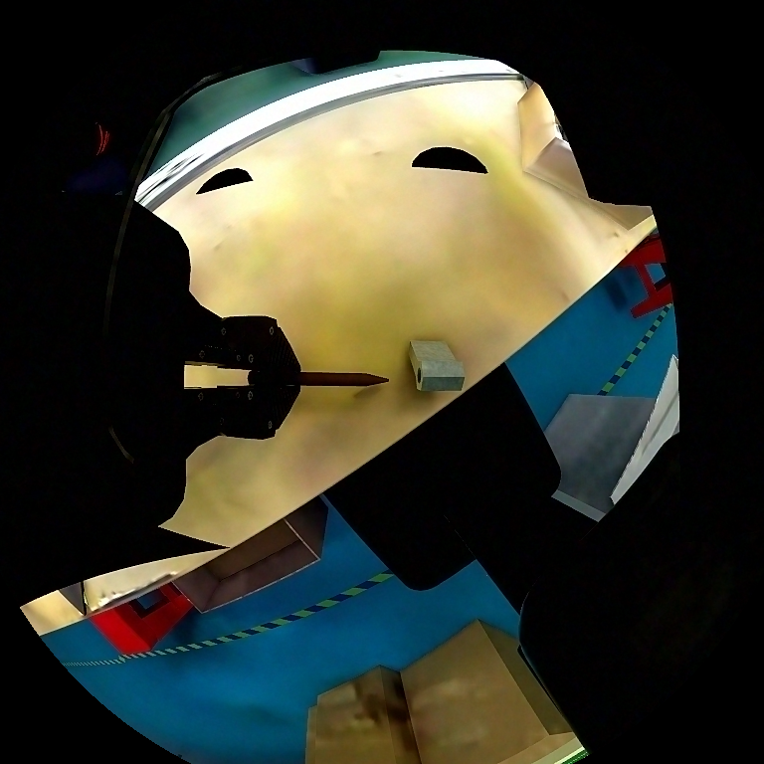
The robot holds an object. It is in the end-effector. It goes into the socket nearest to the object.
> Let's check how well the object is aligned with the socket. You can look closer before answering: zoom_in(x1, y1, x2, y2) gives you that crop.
zoom_in(330, 330, 430, 430)
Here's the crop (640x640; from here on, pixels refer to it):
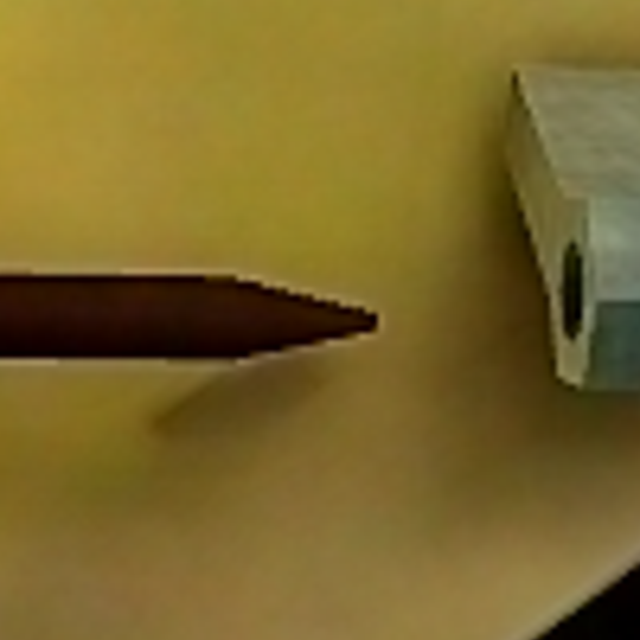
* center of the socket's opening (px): [571, 291]
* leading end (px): [376, 321]
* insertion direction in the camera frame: [0.99, 0.00, 0.11]
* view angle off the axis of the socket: 77°
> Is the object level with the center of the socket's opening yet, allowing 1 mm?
no
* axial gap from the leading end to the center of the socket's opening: 23.2 mm
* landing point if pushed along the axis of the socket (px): [574, 322]
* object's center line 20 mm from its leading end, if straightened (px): [200, 321]
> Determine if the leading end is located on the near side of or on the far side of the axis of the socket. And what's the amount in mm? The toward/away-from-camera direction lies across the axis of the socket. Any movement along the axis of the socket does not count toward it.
Hard to tell from this view: probably between 7.0 mm to the near side and 7.0 mm to the far side. I'd look again from closer, or from another side.
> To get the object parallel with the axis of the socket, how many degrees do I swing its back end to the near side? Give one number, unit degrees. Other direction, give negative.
-4
